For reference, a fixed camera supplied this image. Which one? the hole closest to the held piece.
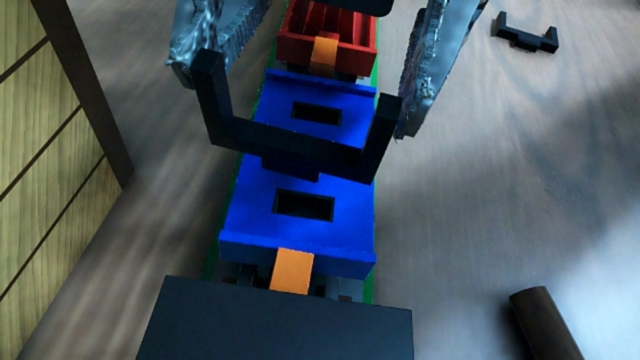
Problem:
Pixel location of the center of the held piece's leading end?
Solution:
(292, 169)

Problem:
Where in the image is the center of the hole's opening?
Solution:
(304, 204)

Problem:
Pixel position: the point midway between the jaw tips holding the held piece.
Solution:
(295, 100)

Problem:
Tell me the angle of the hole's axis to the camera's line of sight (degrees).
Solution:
33°

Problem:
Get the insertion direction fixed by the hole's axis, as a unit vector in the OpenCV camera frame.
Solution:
[-0.14, 0.59, 0.80]

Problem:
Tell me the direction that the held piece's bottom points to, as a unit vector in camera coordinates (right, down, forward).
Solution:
[-0.09, 0.48, 0.87]

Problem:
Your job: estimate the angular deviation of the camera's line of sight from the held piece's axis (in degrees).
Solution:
31°

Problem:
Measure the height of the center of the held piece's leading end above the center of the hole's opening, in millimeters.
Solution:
19.7 mm

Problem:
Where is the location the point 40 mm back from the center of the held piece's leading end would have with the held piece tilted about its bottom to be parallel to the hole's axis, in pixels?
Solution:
(305, 77)

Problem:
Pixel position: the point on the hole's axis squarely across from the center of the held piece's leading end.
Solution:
(310, 174)

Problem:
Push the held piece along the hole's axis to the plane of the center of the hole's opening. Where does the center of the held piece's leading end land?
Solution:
(288, 199)

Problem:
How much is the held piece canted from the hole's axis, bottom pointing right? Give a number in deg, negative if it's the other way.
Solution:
+2

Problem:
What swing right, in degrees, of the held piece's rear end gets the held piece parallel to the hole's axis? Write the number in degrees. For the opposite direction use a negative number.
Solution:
+2

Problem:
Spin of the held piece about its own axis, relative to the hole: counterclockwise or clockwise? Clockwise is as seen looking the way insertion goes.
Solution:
clockwise

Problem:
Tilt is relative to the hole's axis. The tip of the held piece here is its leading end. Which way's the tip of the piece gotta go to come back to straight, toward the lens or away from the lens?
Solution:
Toward

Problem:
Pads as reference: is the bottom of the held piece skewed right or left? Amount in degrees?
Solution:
left, 1°
